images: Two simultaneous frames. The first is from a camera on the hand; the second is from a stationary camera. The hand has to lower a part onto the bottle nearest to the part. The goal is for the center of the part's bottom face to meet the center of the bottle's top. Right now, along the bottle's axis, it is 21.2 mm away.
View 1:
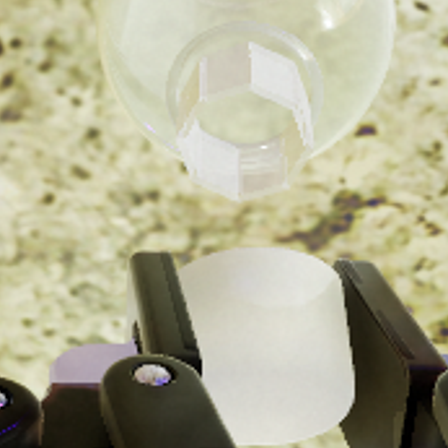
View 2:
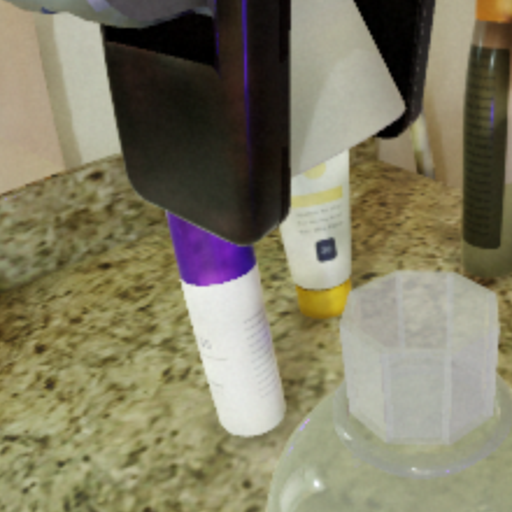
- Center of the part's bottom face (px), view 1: (251, 295)
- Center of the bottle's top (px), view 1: (244, 144)
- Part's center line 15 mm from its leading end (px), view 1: (259, 384)
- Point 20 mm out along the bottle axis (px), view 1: (246, 211)
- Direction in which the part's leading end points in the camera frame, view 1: [0.03, -0.78, 0.62]
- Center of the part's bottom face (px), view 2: (307, 153)
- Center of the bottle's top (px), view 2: (420, 308)
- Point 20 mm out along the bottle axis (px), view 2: (415, 168)
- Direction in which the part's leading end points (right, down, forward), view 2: [0.40, 0.80, 0.44]
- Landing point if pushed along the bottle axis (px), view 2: (323, 293)
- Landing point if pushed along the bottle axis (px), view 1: (249, 218)

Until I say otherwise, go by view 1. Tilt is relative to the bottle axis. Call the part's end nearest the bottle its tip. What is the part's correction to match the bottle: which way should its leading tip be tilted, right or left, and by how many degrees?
Right, 3 degrees

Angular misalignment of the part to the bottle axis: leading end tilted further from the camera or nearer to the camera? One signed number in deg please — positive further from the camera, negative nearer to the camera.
-22

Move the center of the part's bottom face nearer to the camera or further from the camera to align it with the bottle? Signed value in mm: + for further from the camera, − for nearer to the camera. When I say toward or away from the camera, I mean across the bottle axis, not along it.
-14.7

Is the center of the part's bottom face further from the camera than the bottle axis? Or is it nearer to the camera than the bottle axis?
Further

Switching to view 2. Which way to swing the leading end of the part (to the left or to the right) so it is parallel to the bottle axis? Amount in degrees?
Left, 21°
